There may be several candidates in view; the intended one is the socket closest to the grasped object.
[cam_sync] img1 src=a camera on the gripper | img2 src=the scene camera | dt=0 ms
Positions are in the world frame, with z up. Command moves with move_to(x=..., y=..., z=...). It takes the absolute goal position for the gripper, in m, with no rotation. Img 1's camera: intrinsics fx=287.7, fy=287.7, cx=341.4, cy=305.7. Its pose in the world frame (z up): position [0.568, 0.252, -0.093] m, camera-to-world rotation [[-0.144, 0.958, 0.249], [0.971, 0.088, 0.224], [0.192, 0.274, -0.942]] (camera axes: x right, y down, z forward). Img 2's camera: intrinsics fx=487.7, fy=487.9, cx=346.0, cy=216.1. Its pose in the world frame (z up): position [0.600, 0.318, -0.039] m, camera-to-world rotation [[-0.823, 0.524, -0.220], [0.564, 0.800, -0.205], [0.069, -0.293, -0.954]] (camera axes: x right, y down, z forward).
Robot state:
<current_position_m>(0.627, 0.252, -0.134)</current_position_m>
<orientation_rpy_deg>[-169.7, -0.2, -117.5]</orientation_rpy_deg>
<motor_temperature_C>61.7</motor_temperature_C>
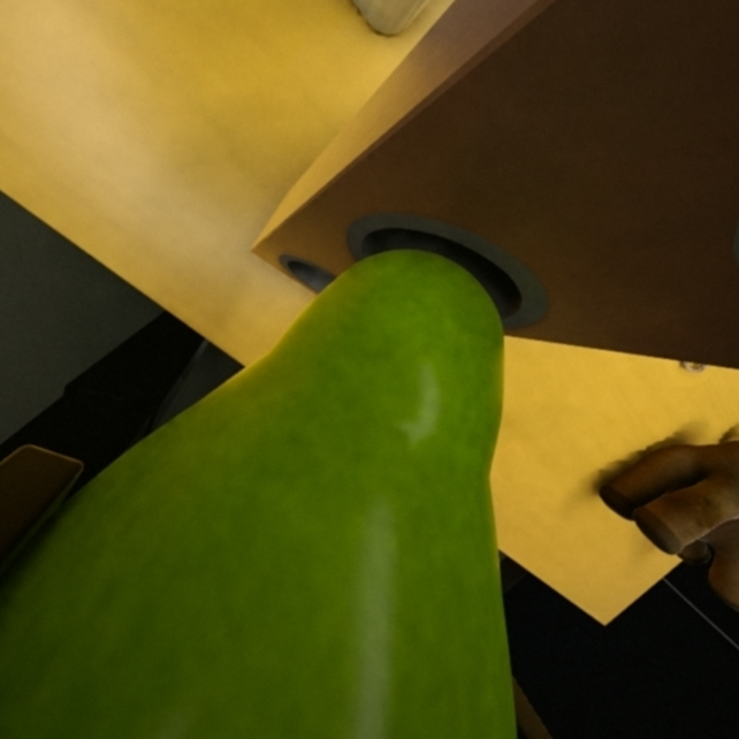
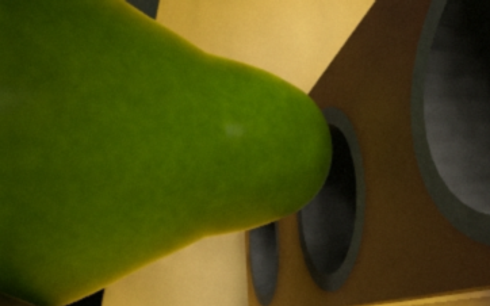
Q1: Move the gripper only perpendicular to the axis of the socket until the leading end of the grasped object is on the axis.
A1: move_to(x=0.634, y=0.257, z=-0.145)
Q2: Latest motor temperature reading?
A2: 61.7 C
